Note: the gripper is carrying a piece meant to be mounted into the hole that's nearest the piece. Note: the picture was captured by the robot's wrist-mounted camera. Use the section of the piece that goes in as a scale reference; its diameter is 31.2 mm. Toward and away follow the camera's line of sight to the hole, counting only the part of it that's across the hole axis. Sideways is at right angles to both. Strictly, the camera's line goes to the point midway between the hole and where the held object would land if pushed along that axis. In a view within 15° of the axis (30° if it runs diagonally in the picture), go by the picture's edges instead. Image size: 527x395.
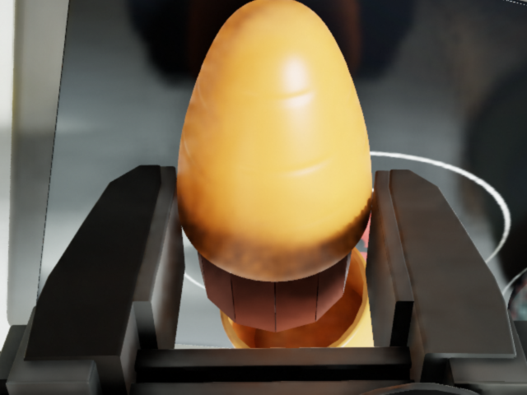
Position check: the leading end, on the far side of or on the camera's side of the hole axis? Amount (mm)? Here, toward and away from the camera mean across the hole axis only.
Camera's side, 3.8 mm
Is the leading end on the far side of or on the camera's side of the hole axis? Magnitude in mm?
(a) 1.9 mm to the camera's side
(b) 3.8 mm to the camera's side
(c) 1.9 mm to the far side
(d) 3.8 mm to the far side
b
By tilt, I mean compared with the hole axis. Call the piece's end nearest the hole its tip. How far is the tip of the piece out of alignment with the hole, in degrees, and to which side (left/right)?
13 degrees, left
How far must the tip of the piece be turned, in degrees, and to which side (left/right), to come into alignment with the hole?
13 degrees, right
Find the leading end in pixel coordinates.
x=275, y=264
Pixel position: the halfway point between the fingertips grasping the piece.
x=275, y=212
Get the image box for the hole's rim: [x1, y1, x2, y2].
[226, 232, 362, 358]
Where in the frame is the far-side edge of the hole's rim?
x=269, y=239
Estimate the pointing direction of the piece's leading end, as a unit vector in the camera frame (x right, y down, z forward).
[-0.03, 0.64, 0.77]
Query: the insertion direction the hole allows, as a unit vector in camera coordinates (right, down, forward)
[0.21, 0.61, 0.76]
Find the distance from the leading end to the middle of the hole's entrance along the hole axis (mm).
20.0 mm
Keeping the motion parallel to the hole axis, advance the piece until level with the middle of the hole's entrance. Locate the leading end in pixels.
x=295, y=306
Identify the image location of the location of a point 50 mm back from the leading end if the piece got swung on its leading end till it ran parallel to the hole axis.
x=200, y=109
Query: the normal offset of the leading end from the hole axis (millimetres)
4.0 mm
